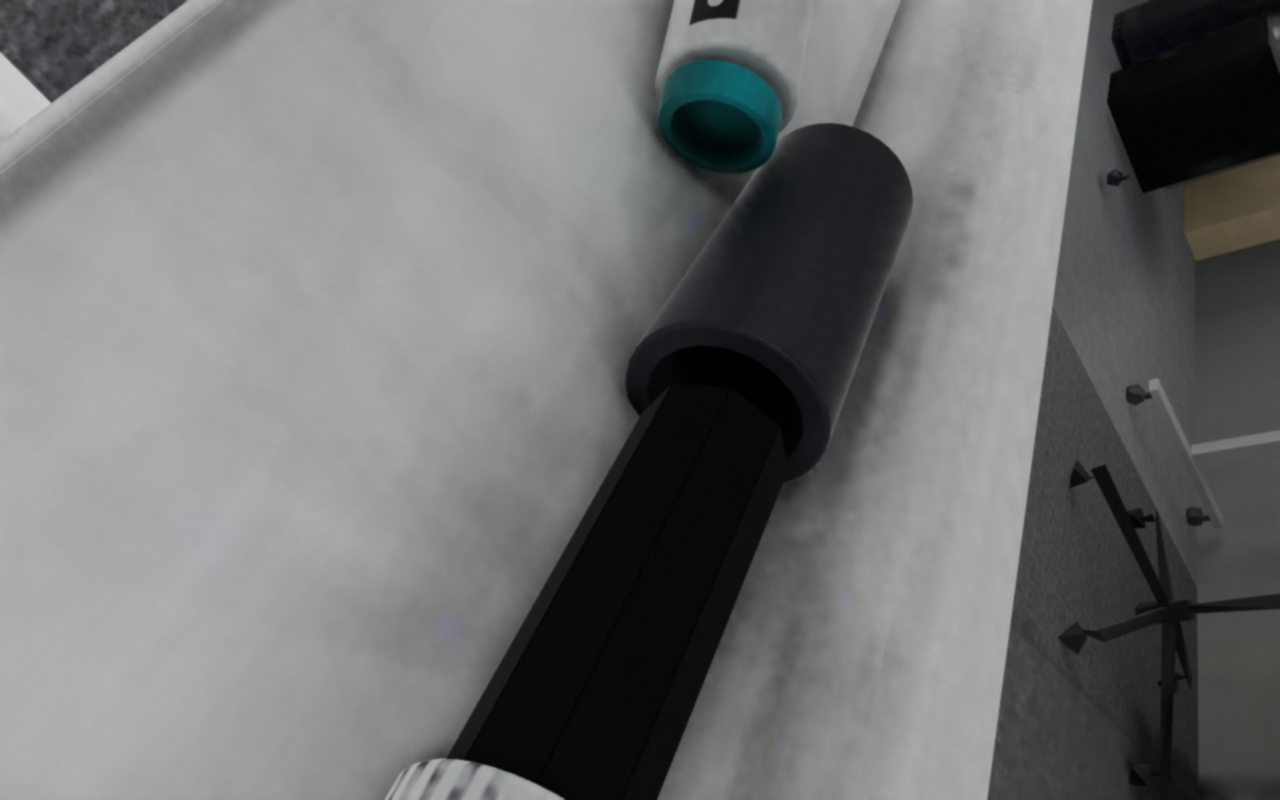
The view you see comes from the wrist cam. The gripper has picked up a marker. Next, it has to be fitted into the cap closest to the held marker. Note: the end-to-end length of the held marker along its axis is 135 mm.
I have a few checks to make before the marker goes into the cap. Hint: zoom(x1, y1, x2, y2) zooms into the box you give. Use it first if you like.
zoom(270, 150, 920, 800)
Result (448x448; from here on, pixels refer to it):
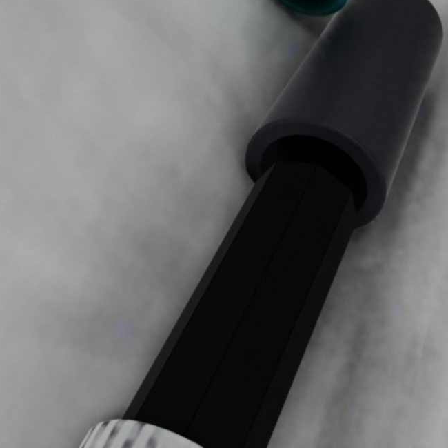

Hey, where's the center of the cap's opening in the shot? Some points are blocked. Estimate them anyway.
(313, 178)

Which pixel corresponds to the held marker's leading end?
(306, 201)

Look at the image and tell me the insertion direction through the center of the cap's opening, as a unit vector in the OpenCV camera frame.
[0.38, -0.63, 0.67]

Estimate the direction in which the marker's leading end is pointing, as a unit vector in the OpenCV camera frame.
[0.37, -0.63, 0.68]

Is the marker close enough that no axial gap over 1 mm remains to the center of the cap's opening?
No

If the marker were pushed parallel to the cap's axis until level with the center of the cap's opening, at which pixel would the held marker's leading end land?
(320, 172)

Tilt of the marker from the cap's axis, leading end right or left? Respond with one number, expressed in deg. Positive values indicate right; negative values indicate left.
-0.8

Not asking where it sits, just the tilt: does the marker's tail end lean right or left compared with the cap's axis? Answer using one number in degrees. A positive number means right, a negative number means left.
+0.8

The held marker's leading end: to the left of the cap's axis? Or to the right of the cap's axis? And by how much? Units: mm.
Right, 0.5 mm

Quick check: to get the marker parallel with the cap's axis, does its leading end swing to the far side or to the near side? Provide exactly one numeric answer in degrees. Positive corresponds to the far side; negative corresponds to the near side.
-0.5

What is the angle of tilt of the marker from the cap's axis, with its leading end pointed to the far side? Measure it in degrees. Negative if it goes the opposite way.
+0.5

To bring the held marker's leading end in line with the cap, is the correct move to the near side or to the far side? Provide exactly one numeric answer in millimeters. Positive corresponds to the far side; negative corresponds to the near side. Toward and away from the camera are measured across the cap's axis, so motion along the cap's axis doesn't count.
+1.6

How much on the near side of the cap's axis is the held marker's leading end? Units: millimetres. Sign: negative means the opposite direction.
+1.6
